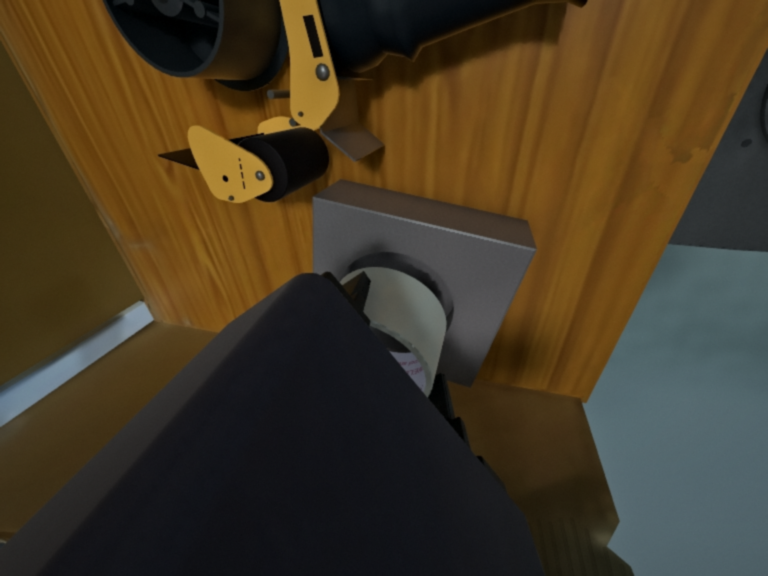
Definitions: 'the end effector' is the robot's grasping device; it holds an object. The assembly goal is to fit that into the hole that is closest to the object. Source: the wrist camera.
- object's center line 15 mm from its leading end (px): (381, 330)
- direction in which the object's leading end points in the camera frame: [0.32, -0.59, 0.74]
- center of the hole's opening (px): (393, 305)
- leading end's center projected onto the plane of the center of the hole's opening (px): (391, 306)
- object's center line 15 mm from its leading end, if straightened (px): (382, 329)
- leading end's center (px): (387, 315)
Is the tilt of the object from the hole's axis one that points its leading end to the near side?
yes
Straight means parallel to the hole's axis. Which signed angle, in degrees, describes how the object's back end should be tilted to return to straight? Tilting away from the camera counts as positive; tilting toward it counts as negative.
-5°
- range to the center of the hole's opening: 22.8 cm
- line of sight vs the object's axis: 46°
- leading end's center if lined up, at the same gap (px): (389, 315)
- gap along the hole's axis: 0.0119 m
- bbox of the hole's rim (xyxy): [337, 252, 453, 350]
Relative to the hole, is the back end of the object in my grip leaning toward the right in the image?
No
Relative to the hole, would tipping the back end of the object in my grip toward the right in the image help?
Yes
